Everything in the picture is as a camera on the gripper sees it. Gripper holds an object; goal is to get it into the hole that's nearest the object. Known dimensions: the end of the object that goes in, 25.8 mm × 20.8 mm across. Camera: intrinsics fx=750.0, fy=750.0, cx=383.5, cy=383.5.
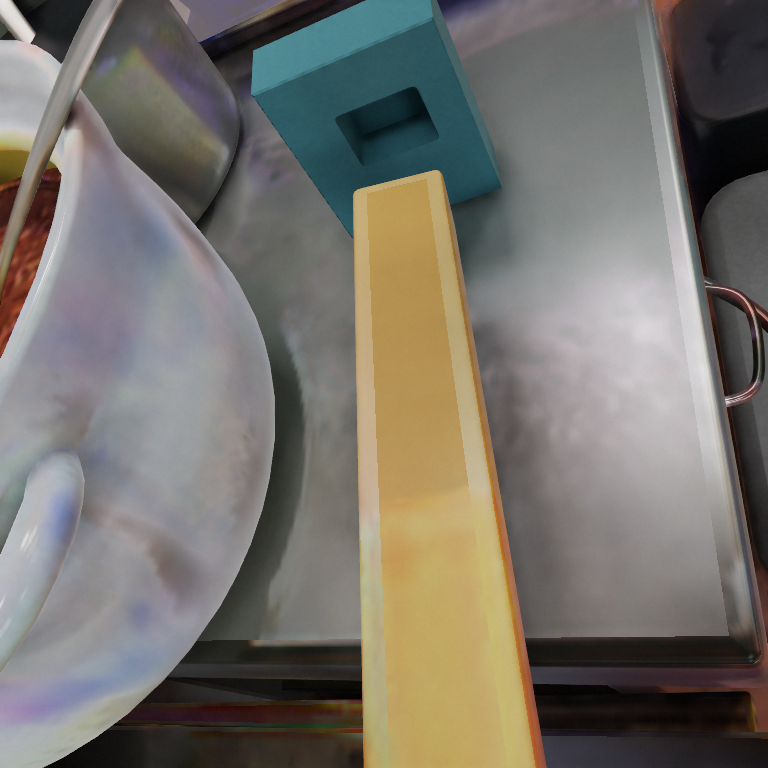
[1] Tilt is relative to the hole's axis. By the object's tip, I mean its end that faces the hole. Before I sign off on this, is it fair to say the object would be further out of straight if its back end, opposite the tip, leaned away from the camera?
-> No

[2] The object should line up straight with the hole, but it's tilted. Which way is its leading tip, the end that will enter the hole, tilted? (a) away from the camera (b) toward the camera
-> a

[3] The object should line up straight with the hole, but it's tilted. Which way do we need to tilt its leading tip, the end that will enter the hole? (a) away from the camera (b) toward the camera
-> b

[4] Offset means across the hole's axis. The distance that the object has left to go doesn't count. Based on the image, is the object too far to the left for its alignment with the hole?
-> No

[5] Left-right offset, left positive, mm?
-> -2.6 mm

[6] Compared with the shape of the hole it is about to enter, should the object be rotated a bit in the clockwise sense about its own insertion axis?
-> No

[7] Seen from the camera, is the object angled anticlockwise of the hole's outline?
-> No
